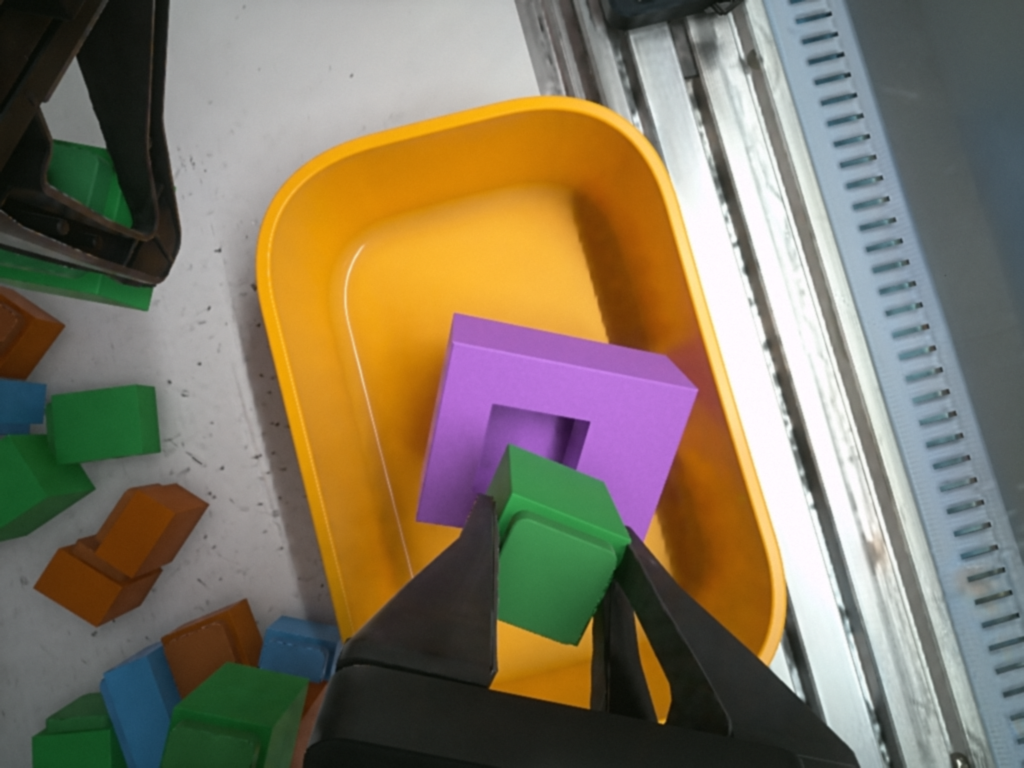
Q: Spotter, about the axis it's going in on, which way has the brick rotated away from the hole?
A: Clockwise
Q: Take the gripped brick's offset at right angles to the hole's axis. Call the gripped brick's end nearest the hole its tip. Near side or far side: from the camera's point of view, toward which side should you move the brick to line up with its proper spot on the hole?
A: Near side
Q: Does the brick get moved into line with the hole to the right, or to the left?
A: right
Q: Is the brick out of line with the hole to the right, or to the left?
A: left
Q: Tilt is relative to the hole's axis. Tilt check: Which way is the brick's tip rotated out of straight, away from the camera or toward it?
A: The tip is rotated 9° away from the camera.
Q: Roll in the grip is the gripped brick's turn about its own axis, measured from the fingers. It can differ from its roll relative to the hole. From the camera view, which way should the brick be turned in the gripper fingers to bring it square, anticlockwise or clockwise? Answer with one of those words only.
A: anticlockwise
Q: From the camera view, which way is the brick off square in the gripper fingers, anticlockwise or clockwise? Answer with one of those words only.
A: clockwise
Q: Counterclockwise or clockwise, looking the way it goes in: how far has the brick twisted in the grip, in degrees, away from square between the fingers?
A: clockwise, 9 degrees
